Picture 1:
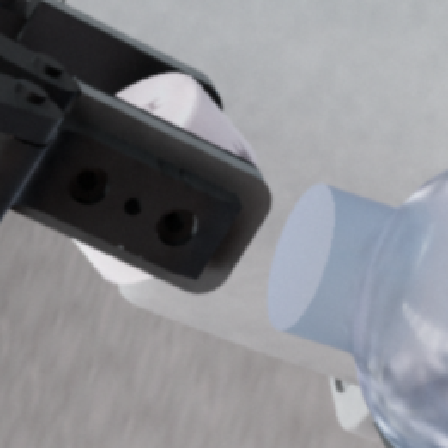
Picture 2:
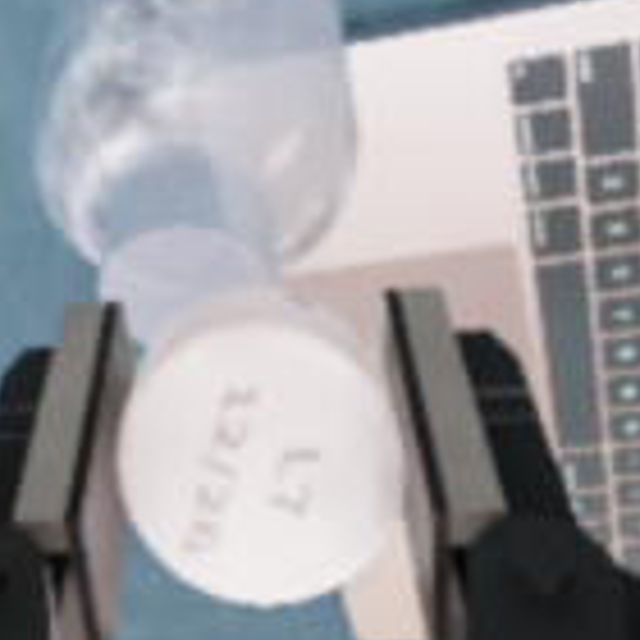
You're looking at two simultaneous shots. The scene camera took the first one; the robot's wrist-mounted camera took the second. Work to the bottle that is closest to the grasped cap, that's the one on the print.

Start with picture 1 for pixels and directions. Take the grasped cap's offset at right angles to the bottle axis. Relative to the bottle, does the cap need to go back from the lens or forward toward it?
Back from the lens, 11.7 mm.

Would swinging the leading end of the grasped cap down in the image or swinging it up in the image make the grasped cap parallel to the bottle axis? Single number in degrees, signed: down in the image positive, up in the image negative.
-29

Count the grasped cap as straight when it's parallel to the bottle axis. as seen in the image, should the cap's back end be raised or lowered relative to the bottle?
it should be lowered.

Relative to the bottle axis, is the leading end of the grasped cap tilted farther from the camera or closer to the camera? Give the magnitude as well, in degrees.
11 deg farther

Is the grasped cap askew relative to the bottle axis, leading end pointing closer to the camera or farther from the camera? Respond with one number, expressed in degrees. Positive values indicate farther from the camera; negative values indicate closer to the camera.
11
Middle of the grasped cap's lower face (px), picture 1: (178, 212)
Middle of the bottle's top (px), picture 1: (300, 256)
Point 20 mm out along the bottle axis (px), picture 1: (192, 223)
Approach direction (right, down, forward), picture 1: [0.88, 0.30, 0.37]
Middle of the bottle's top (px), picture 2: (185, 292)
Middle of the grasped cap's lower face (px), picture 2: (259, 414)
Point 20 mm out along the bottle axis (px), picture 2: (180, 400)
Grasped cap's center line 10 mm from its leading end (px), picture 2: (258, 444)
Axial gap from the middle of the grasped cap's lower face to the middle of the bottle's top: 26.8 mm
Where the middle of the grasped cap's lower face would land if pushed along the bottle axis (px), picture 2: (256, 265)
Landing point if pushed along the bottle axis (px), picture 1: (325, 257)

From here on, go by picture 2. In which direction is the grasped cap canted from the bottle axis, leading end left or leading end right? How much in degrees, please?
3 deg right
